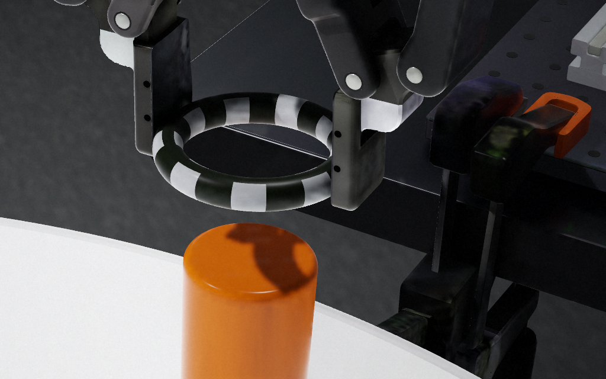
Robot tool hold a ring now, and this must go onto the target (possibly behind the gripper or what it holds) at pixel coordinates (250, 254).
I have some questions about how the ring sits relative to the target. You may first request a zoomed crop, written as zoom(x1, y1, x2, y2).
zoom(130, 29, 480, 379)
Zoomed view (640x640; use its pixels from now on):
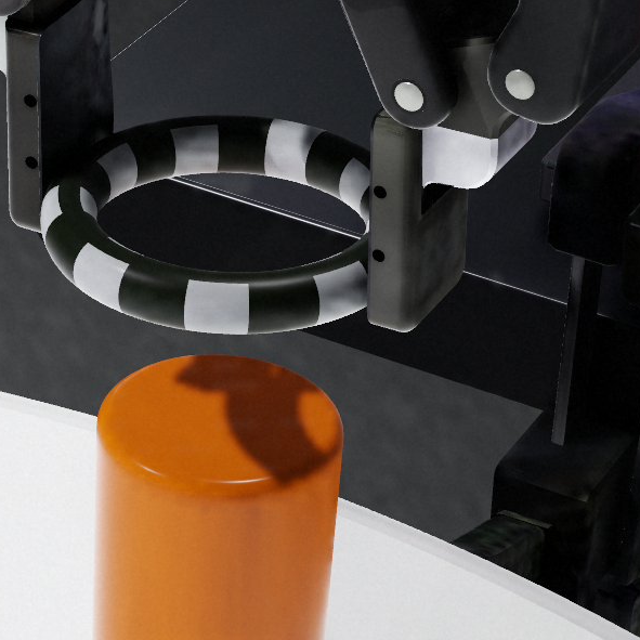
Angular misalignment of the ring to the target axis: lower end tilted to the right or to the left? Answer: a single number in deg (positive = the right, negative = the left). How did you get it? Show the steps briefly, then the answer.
Lower end at [230, 247]
10 mm back along its center line: [232, 191]
If it were straight, that would be at [233, 192]
The difference has a component of 1.1 px to the left
At about 6.38 px/mm, that's 1.1 / 6.38 = 0.2 mm
Its top leans asin(0.2 / 10) = 1° that way, so its lower end points to the right
So: 1
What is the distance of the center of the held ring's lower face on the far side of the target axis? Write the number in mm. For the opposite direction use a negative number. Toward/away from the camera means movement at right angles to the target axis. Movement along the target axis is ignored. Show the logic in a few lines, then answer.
Lower end at [230, 247], target at [220, 412]
Gap along the axis ≈ 32.8 mm
Pushed straight on, it lands at [220, 419]
Its miss has a component of 6.8 px nearer to the camera
Scale that way ≈ 3.42 px/mm
Offset = 6.8 / 3.42 = 2.0 mm
So: -2.0
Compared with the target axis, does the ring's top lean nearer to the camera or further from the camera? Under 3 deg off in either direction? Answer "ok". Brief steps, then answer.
If it were straight, the ring would be seen about 59° from end-on
It's seen about 60° from end-on
Its top leans 60 - 59 = 1° further from the camera, so its lower end points nearer to the camera
So: ok
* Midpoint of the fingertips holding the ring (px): [232, 275]
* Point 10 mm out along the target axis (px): [223, 361]
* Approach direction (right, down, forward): [-0.06, 0.85, 0.53]
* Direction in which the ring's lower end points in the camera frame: [-0.04, 0.86, 0.50]
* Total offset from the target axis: 2.0 mm
